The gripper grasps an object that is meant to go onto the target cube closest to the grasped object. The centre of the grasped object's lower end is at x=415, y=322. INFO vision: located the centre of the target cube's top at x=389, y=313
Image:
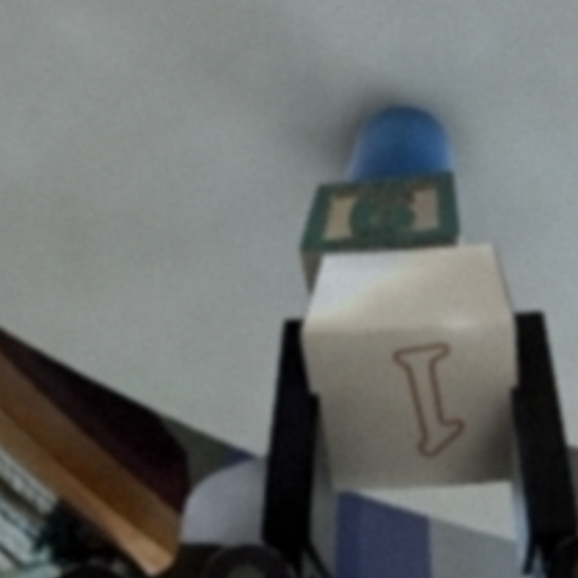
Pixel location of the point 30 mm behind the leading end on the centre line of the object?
x=412, y=415
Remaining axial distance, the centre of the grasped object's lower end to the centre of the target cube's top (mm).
3.6 mm
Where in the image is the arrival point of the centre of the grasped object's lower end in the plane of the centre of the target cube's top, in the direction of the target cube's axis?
x=415, y=312
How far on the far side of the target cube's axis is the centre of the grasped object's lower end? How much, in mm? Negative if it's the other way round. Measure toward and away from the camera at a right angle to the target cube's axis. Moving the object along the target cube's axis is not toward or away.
-0.6
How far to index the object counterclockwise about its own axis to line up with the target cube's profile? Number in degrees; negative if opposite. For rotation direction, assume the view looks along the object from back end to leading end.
+2
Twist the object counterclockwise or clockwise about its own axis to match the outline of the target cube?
Counterclockwise
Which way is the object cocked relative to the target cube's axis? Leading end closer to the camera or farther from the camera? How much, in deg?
Farther, 6 deg
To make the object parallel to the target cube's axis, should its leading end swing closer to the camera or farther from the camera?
Closer
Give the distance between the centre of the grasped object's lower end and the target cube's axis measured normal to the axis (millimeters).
4.9 mm
